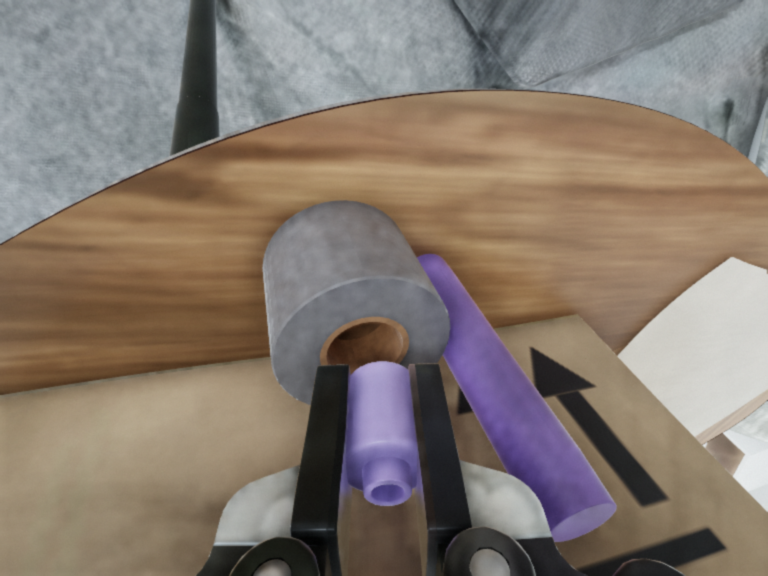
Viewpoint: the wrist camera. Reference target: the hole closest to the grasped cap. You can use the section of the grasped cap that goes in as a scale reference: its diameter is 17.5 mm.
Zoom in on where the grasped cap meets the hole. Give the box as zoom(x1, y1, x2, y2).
zoom(200, 206, 570, 576)
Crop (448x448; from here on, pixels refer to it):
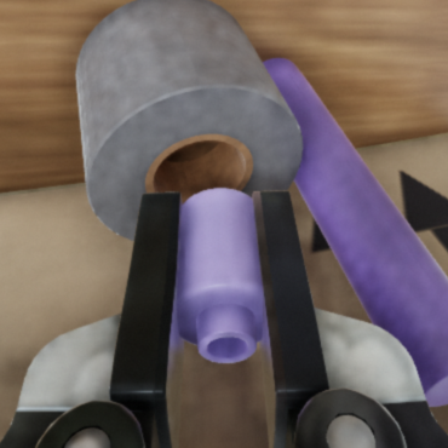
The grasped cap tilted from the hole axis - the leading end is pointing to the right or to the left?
right
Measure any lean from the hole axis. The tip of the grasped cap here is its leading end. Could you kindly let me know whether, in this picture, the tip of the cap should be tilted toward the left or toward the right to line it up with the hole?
The tip should be tilted toward the left.
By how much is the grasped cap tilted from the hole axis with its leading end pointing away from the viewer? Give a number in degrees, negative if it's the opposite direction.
5.4
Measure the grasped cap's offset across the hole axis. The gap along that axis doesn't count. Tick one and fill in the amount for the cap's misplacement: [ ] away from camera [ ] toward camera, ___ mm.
Toward camera, 5.6 mm
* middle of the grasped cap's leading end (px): (219, 216)
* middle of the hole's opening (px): (200, 176)
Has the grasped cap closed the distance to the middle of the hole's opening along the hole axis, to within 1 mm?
no
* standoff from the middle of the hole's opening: 16.2 mm
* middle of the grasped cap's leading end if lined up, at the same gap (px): (219, 235)
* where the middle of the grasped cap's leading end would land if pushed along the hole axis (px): (200, 157)
